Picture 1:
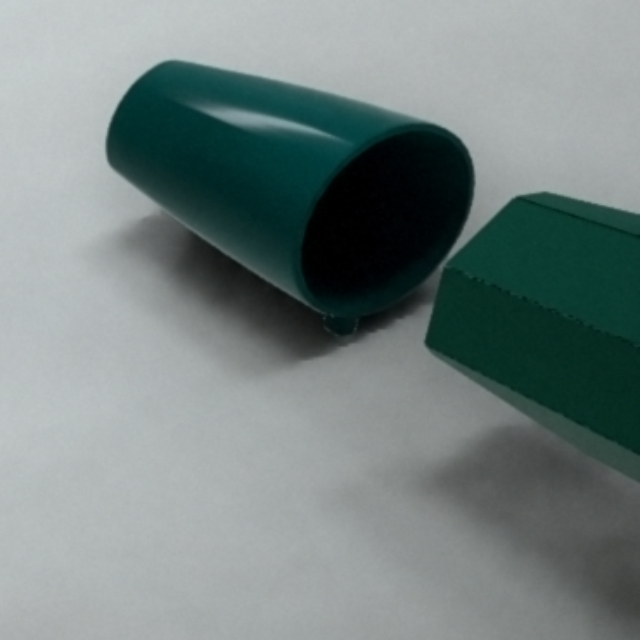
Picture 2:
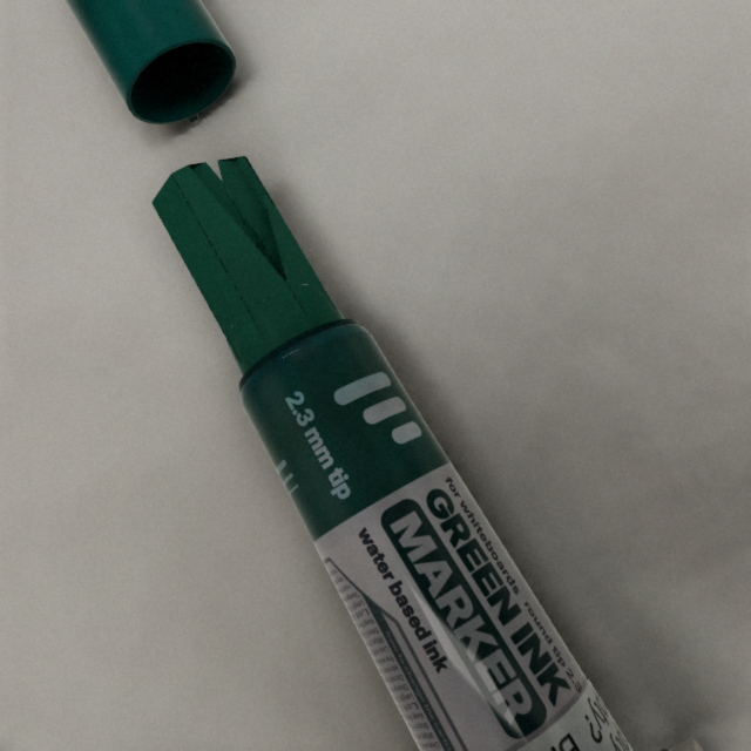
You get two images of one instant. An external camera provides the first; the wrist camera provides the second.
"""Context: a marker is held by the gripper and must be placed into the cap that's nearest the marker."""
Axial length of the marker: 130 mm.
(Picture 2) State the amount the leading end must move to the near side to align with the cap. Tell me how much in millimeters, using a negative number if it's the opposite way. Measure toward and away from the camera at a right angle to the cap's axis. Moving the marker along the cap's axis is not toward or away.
-3.1
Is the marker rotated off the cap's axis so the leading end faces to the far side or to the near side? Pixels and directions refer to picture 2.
Far side
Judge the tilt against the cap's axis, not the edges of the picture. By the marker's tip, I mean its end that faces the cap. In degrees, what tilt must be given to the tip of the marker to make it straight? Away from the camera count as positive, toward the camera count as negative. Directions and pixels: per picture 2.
-3°
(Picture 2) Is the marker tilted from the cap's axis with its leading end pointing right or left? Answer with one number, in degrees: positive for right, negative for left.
1
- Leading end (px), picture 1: [522, 289]
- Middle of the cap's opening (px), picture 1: [383, 225]
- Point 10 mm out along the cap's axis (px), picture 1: [481, 270]
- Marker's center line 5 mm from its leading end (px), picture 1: [590, 317]
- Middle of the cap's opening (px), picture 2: [182, 84]
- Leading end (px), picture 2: [203, 188]
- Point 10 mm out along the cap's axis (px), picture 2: [214, 137]
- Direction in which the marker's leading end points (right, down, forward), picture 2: [-0.50, -0.84, 0.19]
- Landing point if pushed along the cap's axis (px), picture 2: [145, 90]
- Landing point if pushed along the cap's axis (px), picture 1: [338, 205]
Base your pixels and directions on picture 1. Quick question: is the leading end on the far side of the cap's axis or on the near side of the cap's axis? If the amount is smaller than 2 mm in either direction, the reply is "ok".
Near side
